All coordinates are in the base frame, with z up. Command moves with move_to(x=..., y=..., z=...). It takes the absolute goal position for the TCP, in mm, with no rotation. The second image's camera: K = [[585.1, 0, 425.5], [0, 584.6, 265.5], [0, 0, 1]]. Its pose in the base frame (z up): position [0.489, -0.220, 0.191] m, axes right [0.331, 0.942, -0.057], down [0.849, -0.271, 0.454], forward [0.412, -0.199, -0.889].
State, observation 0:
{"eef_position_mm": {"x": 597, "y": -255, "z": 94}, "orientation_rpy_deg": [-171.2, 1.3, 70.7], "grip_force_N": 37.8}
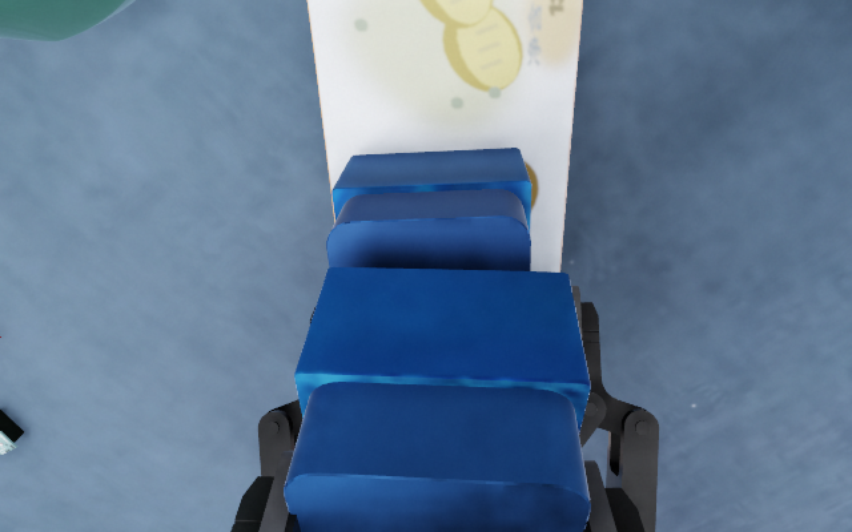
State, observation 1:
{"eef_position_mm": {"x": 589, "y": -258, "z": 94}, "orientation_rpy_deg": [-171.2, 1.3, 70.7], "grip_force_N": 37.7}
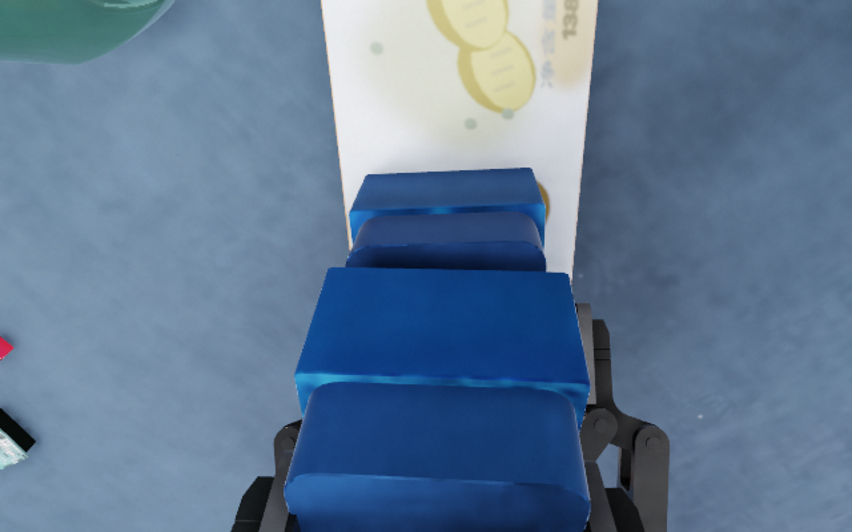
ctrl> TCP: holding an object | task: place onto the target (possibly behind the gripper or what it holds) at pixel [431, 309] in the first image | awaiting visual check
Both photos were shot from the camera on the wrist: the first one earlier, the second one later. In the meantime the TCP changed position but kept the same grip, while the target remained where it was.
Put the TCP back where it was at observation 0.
move_to(x=597, y=-255, z=94)
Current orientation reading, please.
[-171.2, 1.3, 70.7]
